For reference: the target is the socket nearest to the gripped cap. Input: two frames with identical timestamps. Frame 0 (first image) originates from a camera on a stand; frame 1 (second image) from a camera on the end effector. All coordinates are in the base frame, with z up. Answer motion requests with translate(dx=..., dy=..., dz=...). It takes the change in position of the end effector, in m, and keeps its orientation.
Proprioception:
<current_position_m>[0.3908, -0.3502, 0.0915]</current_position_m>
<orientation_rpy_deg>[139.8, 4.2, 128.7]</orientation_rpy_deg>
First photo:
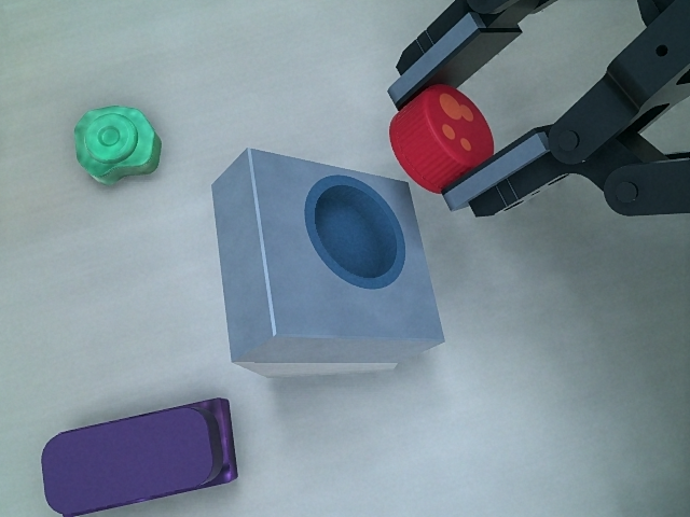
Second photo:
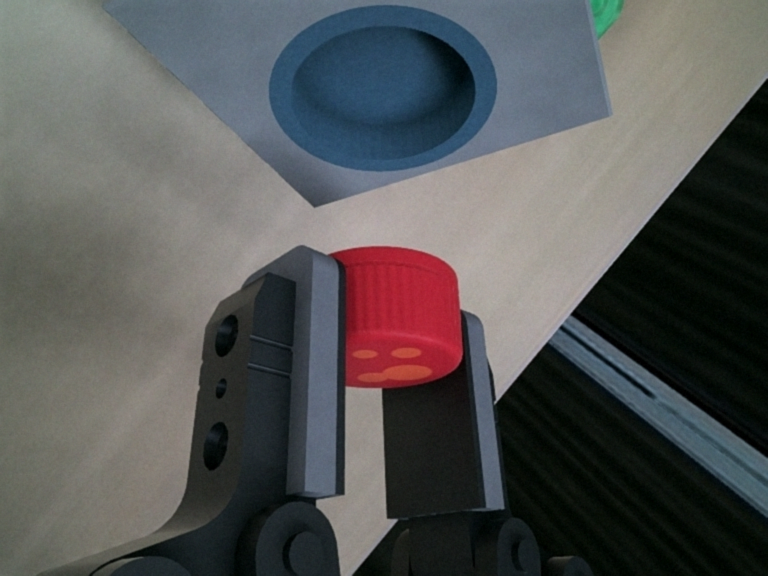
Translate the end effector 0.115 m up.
translate(dx=0.0000, dy=0.0000, dz=0.1150)
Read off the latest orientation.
[139.8, 4.2, 128.7]
